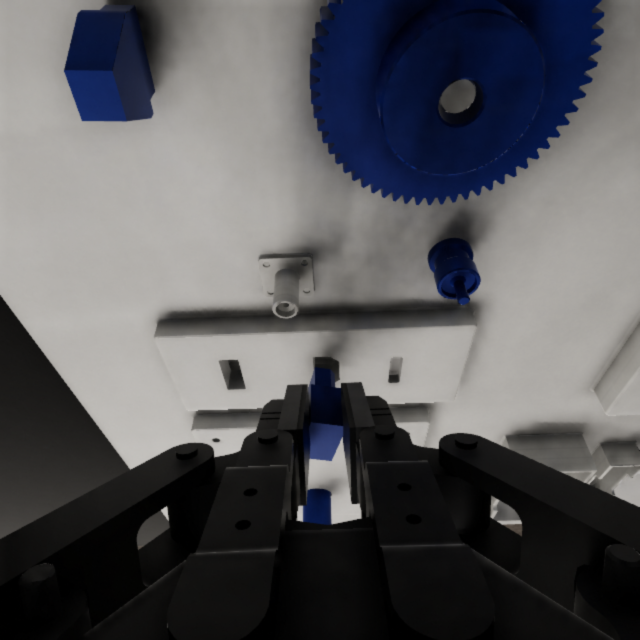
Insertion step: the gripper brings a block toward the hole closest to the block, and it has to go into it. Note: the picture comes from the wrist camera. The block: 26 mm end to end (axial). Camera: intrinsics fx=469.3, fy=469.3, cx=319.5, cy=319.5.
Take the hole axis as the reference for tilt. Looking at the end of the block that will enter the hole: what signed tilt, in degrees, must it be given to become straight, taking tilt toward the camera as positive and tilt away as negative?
5°

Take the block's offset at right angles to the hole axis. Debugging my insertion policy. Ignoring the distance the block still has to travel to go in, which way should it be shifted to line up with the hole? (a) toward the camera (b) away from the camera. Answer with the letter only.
b

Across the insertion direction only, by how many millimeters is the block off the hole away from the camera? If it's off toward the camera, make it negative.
-3.2 mm

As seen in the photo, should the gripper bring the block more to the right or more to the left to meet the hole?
It should bring it more to the right.

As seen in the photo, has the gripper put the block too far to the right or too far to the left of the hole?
It has put it too far to the left.

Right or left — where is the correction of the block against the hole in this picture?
Right
